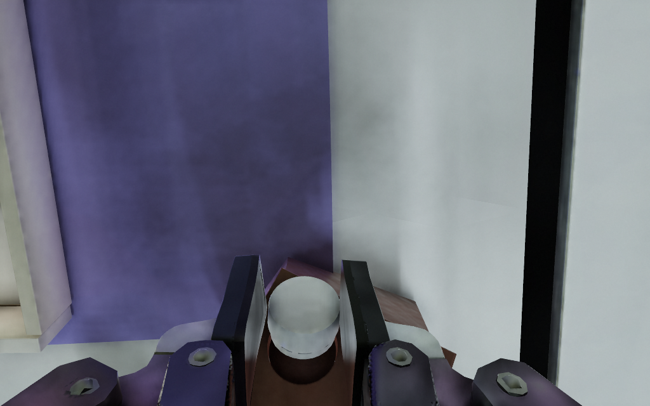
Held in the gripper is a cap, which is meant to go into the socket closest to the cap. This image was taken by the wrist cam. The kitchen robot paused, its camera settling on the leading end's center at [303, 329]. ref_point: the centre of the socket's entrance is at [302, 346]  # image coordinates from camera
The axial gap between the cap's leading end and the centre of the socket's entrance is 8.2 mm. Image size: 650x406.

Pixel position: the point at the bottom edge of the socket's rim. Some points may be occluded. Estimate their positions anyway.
[301, 384]
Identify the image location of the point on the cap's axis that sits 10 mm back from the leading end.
[304, 310]
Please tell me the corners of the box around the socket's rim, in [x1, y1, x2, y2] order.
[267, 311, 337, 384]
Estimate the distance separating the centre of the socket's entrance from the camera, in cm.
15.1 cm
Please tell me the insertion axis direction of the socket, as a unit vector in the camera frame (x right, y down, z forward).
[-0.04, 0.47, 0.88]
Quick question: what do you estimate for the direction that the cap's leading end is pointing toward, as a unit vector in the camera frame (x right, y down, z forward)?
[-0.07, 0.77, 0.64]
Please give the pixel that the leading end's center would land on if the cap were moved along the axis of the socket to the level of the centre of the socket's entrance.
[303, 334]
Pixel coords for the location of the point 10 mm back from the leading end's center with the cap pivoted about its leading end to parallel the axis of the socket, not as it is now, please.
[303, 322]
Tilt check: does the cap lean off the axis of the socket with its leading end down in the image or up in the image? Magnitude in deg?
Down, 22.3°
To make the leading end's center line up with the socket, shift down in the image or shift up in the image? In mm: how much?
Down, 4 mm
